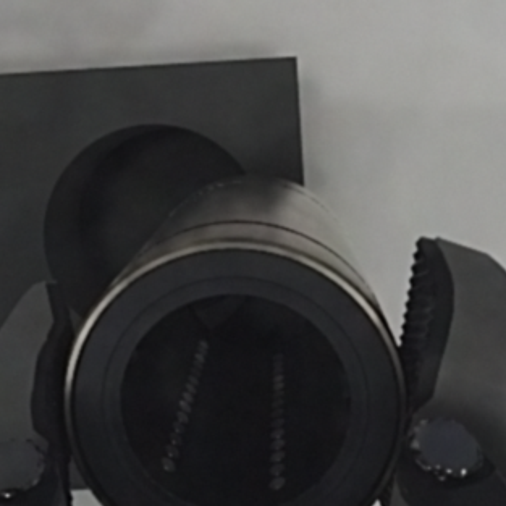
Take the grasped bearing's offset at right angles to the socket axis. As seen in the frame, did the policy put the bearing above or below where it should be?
Below
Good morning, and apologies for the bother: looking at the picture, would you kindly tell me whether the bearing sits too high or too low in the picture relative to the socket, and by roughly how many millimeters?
Too low, by 9.9 mm
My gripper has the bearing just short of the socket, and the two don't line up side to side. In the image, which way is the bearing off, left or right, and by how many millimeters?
Right, 25.5 mm
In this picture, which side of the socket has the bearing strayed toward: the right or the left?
It has strayed toward the right.
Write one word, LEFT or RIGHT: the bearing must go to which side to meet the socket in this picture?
LEFT
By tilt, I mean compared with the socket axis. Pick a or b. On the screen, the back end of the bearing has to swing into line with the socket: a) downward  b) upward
b
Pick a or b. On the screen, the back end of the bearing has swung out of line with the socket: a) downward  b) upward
a
